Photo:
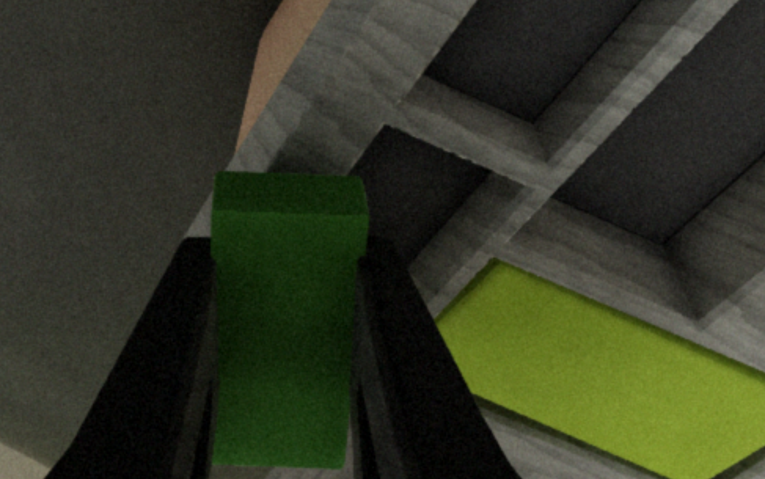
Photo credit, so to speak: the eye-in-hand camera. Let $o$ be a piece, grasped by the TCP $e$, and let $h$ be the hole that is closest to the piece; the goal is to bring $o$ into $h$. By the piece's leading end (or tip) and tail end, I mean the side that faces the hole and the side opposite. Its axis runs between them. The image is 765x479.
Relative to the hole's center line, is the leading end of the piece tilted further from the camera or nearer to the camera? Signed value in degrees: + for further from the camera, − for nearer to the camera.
8

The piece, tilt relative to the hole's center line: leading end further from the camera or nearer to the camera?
further

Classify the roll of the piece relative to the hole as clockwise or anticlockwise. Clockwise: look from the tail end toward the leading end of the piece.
anticlockwise

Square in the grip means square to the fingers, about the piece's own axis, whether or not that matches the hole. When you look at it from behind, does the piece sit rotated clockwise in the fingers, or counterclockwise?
clockwise

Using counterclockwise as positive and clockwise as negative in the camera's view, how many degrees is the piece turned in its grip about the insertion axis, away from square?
-2°

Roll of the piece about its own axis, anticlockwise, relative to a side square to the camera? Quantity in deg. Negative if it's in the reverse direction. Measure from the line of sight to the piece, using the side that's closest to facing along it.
-4

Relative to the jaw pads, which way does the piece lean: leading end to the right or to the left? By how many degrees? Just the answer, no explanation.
2° left
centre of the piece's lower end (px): (281, 300)
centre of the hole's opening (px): (373, 259)
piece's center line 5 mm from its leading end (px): (282, 332)
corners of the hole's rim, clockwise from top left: (385, 126), (530, 190), (364, 367), (241, 317)
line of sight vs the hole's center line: 52°
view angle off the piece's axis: 47°

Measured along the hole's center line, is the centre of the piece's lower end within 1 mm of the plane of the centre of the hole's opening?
no
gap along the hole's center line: 0.8 cm
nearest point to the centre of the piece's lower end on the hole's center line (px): (375, 310)
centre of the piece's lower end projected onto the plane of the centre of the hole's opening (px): (285, 251)
